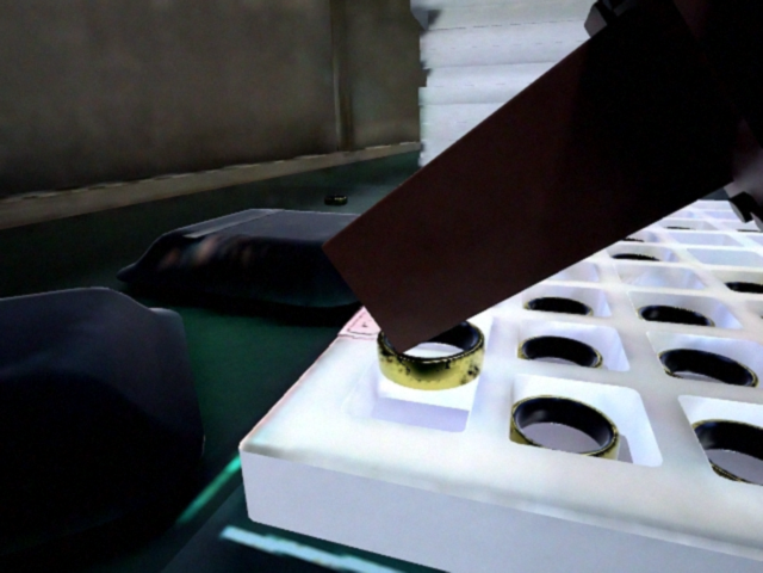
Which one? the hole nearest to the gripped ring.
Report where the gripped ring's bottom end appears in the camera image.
(430, 363)
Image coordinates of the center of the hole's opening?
(414, 388)
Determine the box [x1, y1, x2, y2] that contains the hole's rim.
[338, 355, 479, 433]
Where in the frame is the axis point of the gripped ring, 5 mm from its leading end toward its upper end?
(430, 343)
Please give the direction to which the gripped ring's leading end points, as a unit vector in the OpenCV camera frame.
[0.05, 0.94, 0.34]
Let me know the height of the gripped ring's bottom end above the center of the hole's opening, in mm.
8.2
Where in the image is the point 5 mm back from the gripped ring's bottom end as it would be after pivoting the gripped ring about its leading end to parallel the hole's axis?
(430, 343)
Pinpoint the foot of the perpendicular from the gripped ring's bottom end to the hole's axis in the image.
(414, 357)
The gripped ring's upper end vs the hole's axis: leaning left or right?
Left
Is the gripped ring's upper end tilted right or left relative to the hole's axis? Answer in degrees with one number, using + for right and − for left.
-2
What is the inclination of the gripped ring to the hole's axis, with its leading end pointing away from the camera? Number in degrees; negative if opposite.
1
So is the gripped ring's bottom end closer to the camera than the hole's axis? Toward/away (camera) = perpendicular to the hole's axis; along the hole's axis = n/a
Yes
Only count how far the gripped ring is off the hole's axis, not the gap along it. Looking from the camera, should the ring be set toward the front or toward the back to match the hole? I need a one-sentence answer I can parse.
It should be set toward the back.
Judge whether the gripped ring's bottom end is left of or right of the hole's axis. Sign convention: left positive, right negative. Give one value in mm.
-3.6
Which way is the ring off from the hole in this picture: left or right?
right
